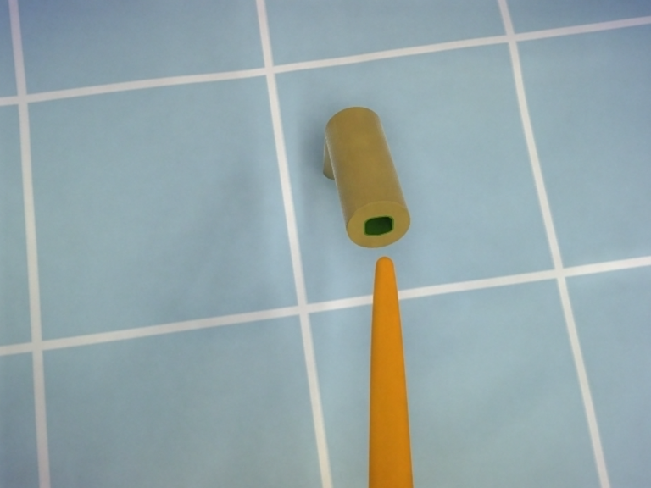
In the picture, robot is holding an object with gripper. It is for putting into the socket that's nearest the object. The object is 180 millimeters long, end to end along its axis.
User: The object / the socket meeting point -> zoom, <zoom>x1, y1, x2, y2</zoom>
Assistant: <zoom>300, 150, 500, 350</zoom>
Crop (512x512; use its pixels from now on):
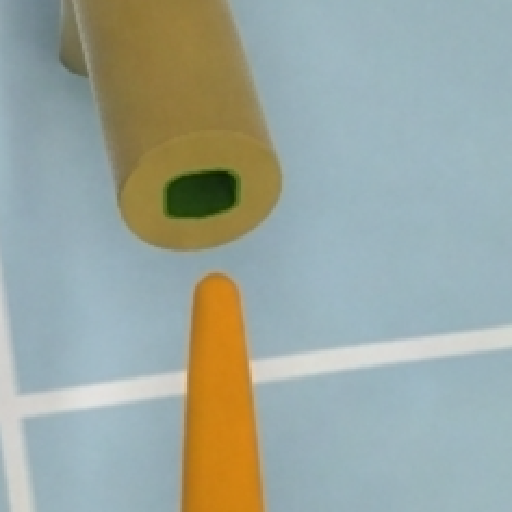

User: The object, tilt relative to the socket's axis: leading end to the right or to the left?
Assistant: Right

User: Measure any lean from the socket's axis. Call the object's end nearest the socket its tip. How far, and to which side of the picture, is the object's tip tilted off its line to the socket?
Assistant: 10.8° to the right

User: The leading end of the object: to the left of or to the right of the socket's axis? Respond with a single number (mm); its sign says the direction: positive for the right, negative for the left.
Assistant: -1

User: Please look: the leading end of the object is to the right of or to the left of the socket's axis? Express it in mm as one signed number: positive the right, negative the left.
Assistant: -1

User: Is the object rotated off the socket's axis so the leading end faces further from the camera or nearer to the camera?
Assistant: Nearer

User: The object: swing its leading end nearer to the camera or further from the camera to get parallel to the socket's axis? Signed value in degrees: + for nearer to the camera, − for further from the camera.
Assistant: -4.4

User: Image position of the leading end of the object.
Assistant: [215, 275]

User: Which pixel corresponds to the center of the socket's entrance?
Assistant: [201, 195]

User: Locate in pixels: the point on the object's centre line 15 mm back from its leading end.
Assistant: [219, 419]

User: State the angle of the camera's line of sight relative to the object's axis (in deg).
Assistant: 55.3

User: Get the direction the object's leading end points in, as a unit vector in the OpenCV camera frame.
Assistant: [0.03, -0.81, 0.58]

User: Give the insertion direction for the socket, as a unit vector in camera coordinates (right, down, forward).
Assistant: [-0.14, -0.73, 0.67]

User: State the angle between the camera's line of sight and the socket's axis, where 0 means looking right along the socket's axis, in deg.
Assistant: 47.6

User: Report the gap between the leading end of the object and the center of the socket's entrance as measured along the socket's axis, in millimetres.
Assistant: 12

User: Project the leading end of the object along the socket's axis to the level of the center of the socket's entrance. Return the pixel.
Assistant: [190, 178]
